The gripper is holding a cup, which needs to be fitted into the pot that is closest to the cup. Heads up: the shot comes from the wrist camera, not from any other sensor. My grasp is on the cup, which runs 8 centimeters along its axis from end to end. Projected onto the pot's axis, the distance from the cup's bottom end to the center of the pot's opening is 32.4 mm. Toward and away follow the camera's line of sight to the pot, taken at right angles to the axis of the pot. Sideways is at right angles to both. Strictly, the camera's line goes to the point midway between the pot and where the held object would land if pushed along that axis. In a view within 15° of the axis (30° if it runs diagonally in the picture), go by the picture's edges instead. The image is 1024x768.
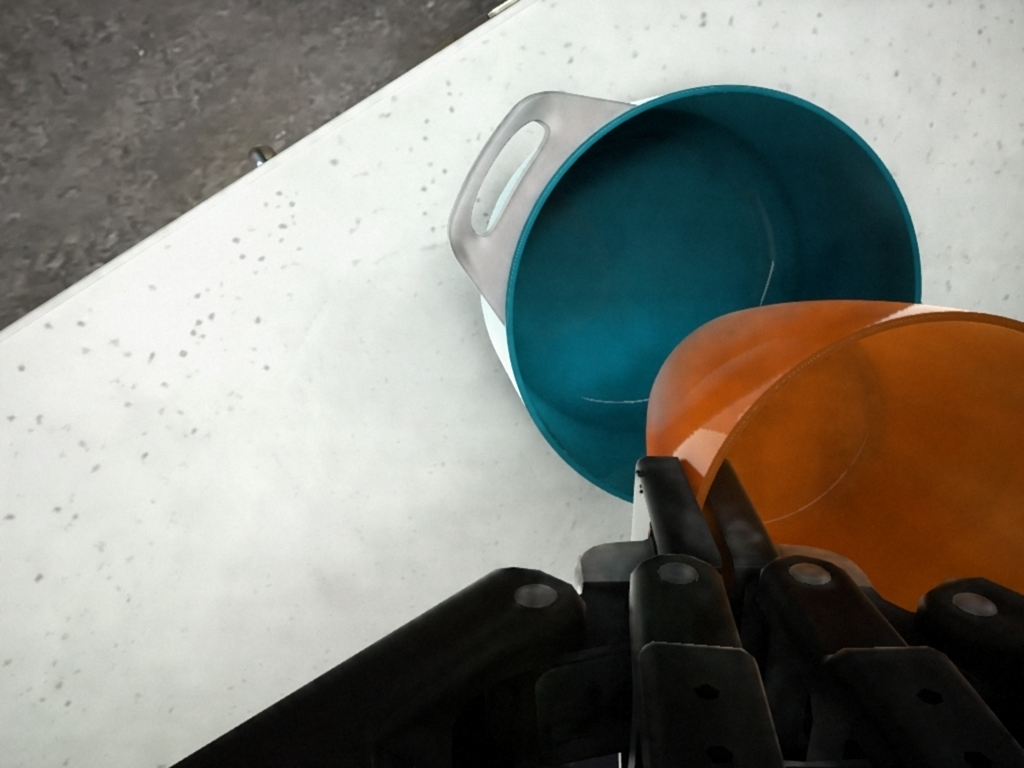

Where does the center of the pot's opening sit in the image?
(720, 311)
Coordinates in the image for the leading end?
(748, 411)
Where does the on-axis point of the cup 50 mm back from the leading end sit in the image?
(842, 488)
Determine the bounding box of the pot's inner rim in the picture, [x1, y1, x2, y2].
[512, 91, 914, 509]
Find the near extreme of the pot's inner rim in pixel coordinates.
(541, 206)
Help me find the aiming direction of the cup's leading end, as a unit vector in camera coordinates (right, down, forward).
[-0.13, -0.26, 0.96]
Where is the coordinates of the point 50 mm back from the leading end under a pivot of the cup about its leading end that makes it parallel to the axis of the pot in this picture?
(852, 482)
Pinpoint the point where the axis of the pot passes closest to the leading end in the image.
(771, 334)
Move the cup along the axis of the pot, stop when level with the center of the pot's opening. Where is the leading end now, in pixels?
(701, 379)
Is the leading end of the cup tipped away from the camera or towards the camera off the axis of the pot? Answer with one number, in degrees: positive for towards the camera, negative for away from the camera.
-1
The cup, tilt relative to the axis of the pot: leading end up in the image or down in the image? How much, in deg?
Up, 2°
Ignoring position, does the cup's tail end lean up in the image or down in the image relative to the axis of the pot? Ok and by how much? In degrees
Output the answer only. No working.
Down, 2°
